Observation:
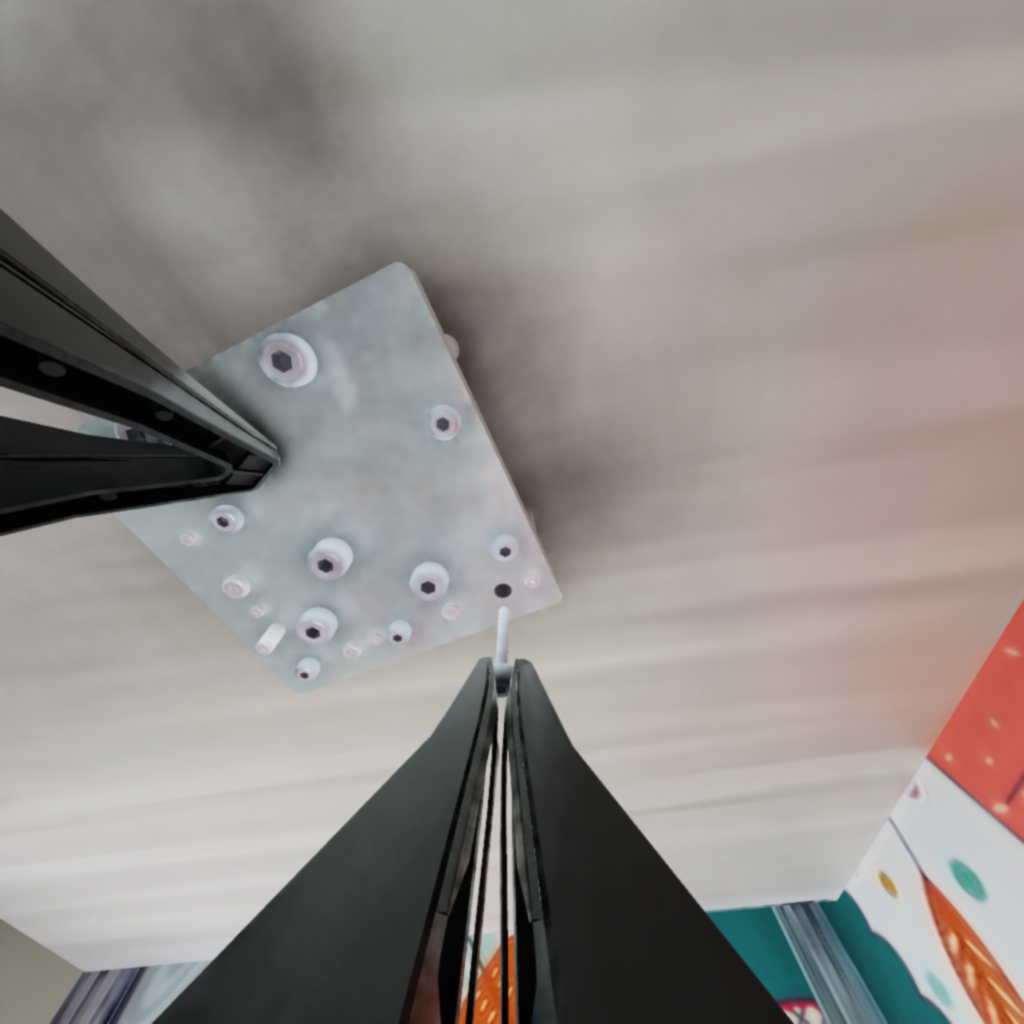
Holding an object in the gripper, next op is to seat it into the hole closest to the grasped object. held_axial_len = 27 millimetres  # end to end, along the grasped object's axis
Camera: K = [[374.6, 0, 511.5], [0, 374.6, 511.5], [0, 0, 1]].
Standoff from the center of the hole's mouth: 15 mm
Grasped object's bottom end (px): [504, 609]
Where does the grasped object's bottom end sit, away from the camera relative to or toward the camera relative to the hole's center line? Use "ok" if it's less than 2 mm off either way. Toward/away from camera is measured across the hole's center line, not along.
Toward
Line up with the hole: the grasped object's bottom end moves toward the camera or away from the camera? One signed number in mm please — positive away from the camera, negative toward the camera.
4
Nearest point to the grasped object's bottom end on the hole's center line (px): [503, 620]
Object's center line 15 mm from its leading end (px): [502, 649]
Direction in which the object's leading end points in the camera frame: [0.01, -0.50, 0.87]
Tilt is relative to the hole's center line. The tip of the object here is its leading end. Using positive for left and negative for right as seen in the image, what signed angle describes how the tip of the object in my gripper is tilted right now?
-3°
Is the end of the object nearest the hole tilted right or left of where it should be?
right
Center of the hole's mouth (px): [502, 590]
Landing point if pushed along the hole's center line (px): [503, 580]
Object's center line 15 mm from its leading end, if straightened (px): [505, 645]
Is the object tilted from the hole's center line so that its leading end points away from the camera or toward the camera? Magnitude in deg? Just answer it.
Toward, 5°
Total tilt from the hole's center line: 6°
